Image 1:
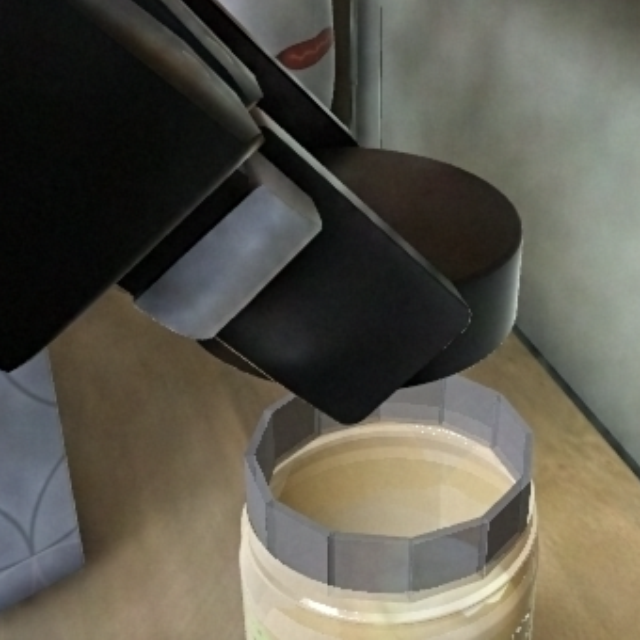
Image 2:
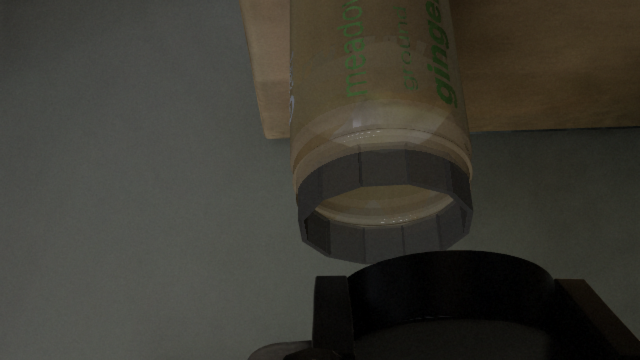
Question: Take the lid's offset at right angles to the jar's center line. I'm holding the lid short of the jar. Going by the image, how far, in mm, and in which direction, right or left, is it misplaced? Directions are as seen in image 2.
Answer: 12.1 mm, right
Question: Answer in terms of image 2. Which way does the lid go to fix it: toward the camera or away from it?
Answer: Away from the camera, 1.2 mm.
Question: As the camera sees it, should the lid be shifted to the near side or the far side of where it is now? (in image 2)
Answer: the far side
